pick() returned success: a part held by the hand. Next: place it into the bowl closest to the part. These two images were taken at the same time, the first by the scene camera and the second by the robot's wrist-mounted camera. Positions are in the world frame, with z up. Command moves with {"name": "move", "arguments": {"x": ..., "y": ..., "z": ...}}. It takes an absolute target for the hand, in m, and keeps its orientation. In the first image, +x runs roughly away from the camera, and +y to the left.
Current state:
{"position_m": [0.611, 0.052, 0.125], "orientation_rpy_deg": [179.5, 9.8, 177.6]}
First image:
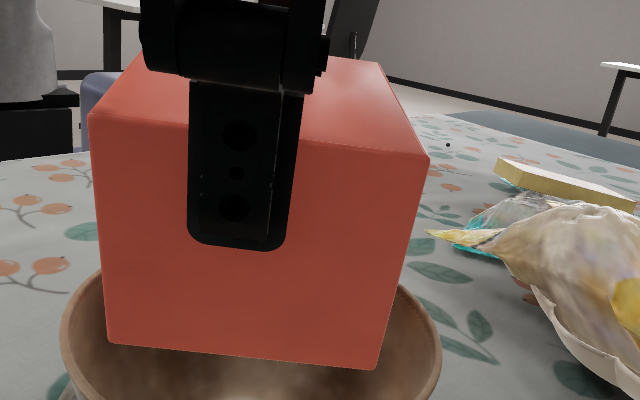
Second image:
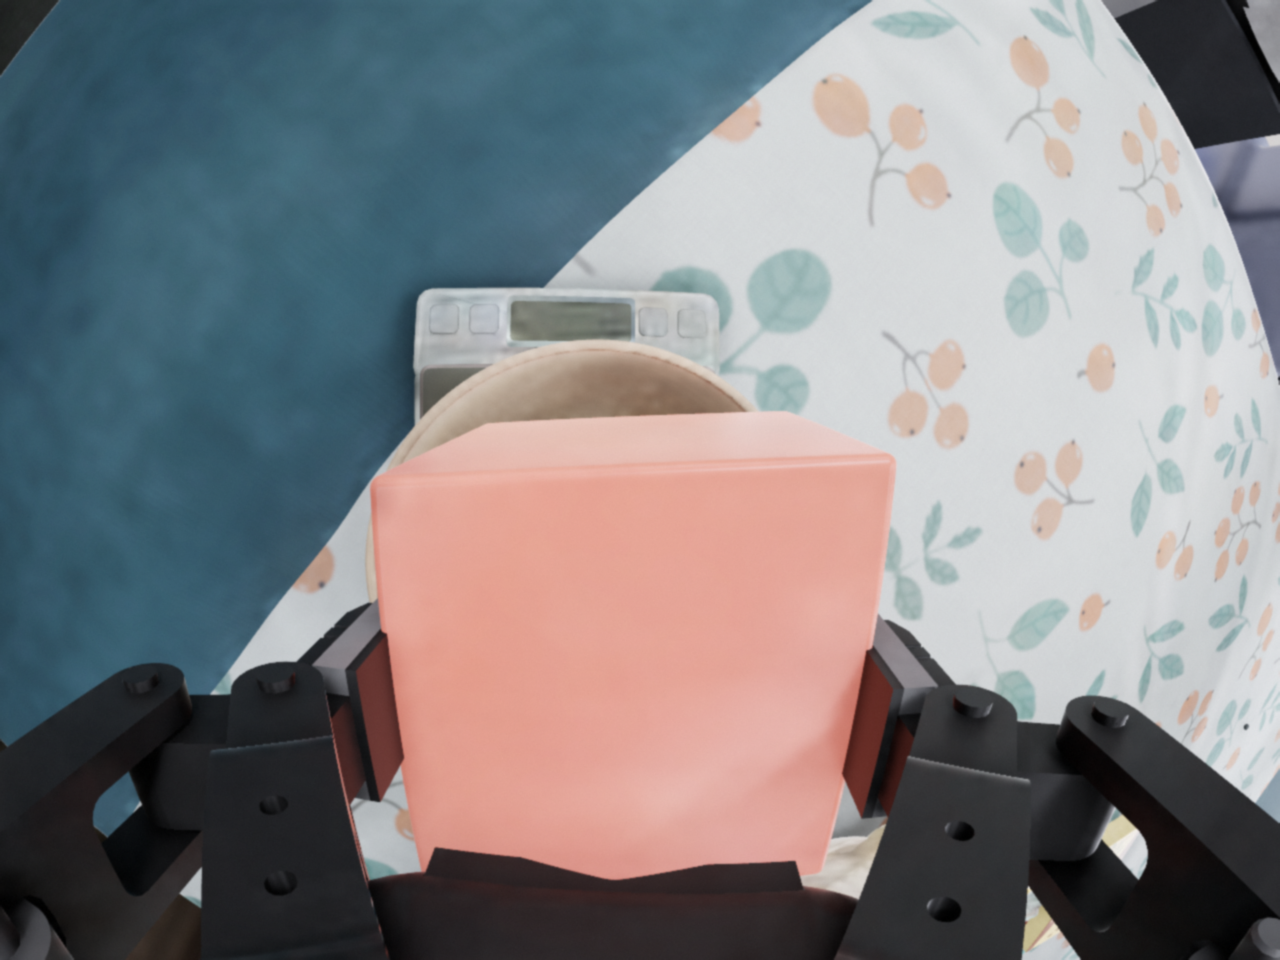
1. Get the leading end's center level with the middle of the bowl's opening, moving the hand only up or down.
{"name": "move", "arguments": {"x": 0.611, "y": 0.052, "z": 0.117}}
